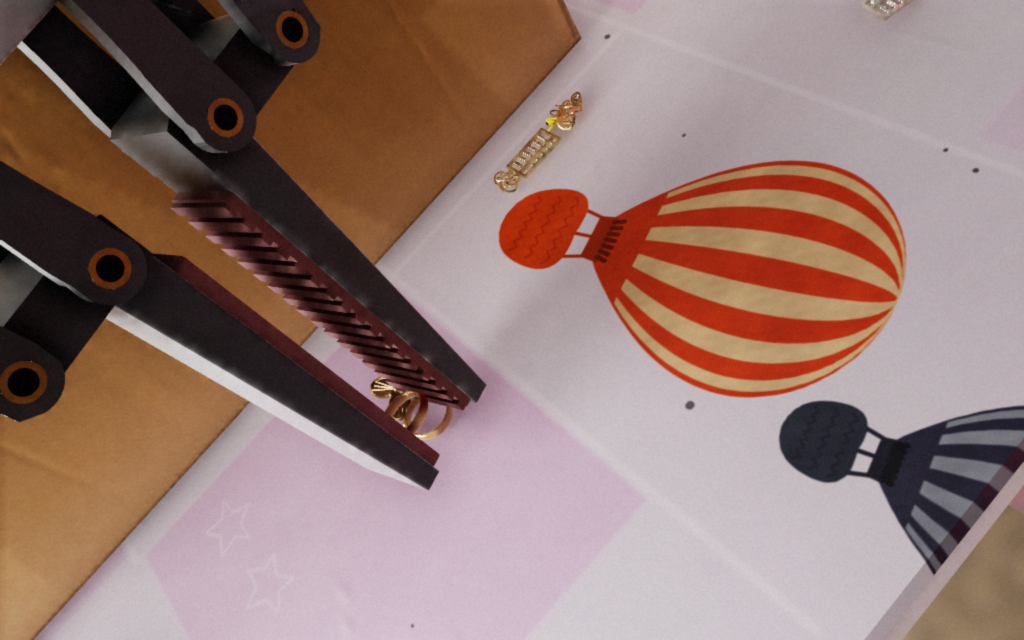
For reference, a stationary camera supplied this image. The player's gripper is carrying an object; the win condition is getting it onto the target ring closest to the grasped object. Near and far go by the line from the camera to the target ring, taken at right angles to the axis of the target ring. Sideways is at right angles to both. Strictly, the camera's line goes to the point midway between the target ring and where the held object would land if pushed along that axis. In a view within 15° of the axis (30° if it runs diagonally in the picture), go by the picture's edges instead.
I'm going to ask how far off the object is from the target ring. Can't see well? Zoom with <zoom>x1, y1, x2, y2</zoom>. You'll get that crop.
<zoom>340, 350, 510, 520</zoom>
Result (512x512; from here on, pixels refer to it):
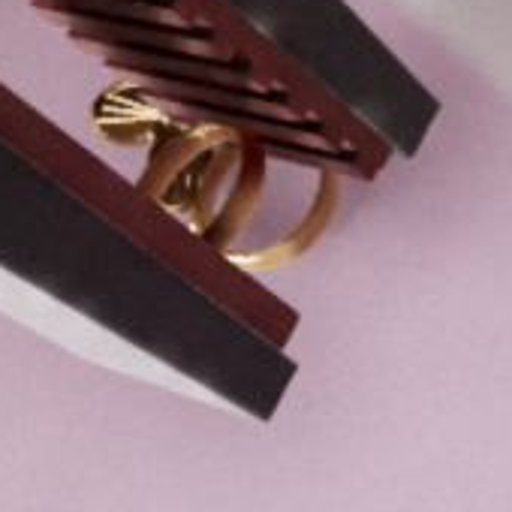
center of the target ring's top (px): (255, 191)
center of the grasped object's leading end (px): (206, 200)
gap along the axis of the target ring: 11.0 mm
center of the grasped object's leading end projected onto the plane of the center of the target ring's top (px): (279, 257)
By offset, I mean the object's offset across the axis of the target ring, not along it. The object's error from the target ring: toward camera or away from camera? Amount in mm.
Toward camera, 6.0 mm.
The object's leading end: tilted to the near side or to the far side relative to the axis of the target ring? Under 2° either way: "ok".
near side
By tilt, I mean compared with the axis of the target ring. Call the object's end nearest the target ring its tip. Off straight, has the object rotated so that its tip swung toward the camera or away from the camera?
Toward the camera
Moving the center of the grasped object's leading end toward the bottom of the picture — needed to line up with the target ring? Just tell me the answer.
no
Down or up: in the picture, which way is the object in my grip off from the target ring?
down
